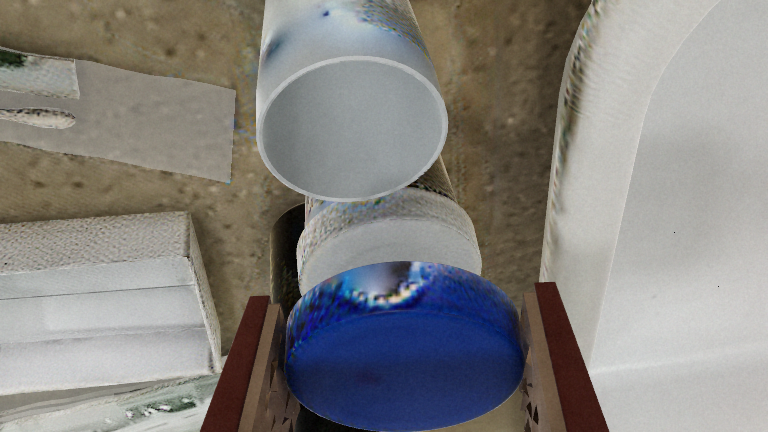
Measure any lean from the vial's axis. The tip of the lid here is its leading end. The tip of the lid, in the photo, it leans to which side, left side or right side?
right
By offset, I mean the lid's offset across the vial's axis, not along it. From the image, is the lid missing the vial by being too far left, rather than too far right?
No
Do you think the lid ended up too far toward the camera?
No
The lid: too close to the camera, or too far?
Too far
